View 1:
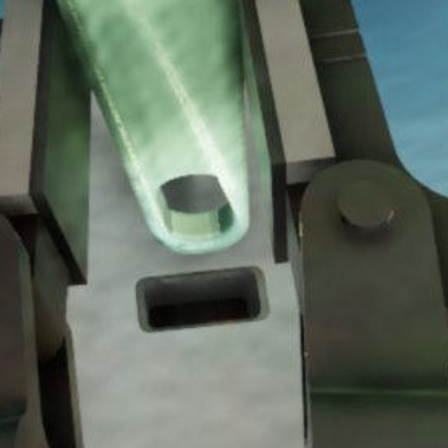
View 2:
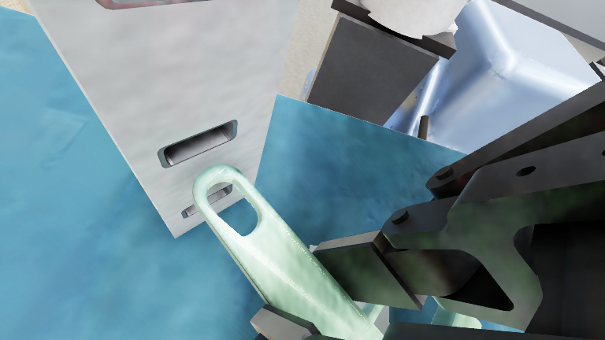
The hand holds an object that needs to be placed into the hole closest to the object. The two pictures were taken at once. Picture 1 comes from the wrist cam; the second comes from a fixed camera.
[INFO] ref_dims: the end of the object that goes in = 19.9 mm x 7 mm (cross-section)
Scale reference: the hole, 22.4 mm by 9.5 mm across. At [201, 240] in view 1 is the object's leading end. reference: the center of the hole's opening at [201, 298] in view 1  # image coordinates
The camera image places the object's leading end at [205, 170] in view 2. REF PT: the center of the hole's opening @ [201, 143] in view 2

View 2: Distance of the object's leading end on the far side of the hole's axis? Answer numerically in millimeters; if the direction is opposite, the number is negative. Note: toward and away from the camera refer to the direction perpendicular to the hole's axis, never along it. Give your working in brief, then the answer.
View 2: leading end at [205, 170], hole at [201, 143]
View 1: leading end at [201, 240], hole at [201, 298]
Let g be the gap along the axis, d the offset away from view 2's camera, and s the offset to the right in view 2
s ≈ -3.9 mm
In view 2 it looks 8.3 mm out along the axis: 0.85 g + 0.53 d + 0.01 s = 8.3
In view 1 it looks 11.3 mm out along the axis: 0.23 g + 0.86 d - 0.46 s = 11.3
Solving: g = 3.5 mm, d = 10.1 mm
Answer: 10.1
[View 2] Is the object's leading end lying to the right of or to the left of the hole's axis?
Left
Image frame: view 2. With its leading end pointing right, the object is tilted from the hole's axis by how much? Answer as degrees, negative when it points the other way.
-1
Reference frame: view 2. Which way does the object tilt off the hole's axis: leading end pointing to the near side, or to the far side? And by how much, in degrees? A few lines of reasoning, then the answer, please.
If it were straight, the object would be seen about 63° from end-on
It's seen about 77° from end-on
Its rear end leans 77 - 63 = 14° to the far side, so its leading end points to the near side
Answer: 14 degrees to the near side
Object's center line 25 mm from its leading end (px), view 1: [189, 167]
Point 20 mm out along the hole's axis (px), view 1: [204, 271]
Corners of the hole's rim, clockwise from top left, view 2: [162, 149], [233, 120], [232, 138], [168, 166]
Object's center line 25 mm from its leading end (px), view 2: [249, 227]
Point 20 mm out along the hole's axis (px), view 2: [237, 191]
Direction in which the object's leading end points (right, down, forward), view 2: [-0.60, -0.80, 0.00]
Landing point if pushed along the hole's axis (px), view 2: [200, 162]
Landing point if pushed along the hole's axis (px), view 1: [201, 245]
